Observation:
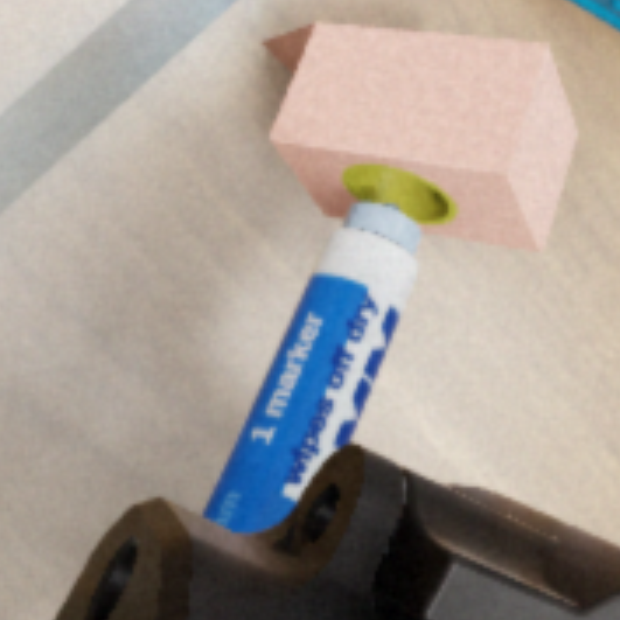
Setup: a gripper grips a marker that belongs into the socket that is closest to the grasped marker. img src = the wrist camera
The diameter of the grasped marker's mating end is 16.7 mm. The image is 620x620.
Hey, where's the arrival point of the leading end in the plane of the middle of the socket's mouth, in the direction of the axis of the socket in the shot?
(397, 190)
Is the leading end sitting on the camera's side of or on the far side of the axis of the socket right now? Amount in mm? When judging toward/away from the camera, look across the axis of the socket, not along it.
2.0 mm to the camera's side
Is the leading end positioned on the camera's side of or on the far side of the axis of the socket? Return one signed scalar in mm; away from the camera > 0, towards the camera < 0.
-2.0
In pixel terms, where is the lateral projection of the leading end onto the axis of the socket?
(394, 209)
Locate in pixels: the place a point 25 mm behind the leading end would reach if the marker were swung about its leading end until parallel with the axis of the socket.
(343, 335)
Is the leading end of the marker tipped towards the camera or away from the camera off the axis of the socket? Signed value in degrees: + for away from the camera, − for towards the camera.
+1
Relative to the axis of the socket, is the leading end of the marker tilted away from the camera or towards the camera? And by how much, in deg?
1° away
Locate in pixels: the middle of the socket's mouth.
(399, 195)
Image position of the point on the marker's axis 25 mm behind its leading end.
(339, 333)
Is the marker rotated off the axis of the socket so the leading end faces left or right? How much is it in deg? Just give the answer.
2° right
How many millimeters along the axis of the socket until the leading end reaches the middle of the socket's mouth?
2.8 mm
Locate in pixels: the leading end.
(392, 203)
